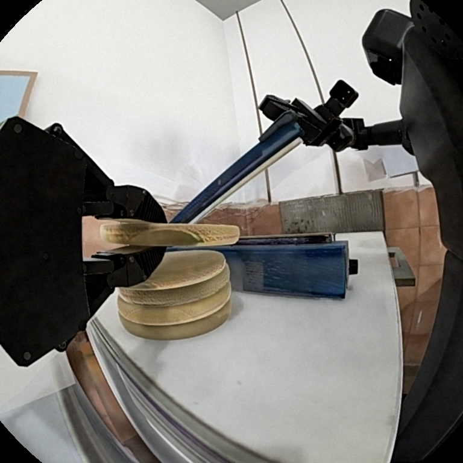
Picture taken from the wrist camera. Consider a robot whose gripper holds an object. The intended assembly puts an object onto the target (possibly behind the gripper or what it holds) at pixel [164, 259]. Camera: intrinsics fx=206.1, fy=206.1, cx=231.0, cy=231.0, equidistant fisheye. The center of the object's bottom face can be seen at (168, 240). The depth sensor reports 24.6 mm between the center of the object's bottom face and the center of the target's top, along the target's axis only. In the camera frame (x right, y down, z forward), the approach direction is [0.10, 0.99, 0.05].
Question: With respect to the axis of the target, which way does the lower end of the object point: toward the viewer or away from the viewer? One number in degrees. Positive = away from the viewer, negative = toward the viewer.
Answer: 0
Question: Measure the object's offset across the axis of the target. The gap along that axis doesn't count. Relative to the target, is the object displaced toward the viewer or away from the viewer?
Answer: Toward the viewer
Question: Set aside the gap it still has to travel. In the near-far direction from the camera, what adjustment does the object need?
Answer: Move it farther from the camera.
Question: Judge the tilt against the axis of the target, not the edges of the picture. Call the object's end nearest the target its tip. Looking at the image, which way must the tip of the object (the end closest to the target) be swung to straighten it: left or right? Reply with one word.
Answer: right
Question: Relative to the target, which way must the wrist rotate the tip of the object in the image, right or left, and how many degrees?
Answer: Right, 7 degrees
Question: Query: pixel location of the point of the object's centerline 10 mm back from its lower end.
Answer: (168, 231)
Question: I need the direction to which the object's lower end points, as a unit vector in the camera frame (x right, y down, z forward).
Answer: [-0.02, 1.00, 0.01]
